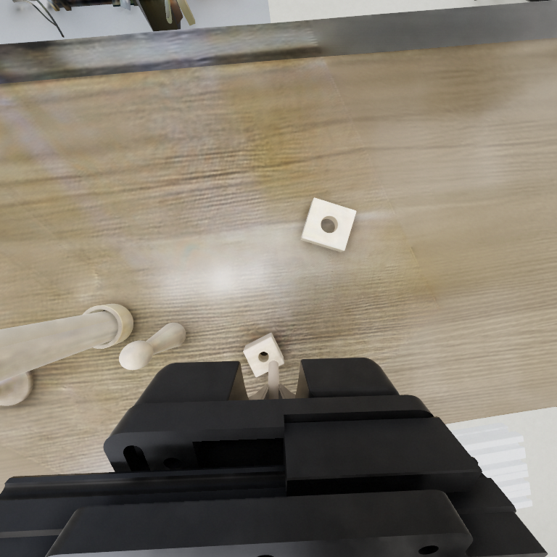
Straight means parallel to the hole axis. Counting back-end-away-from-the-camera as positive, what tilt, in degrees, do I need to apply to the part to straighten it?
-22 degrees
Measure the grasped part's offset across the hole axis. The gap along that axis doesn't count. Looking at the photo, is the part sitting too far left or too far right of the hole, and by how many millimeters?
Too far right, 9 mm
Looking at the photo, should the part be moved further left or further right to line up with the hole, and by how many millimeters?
Further left, 9 mm
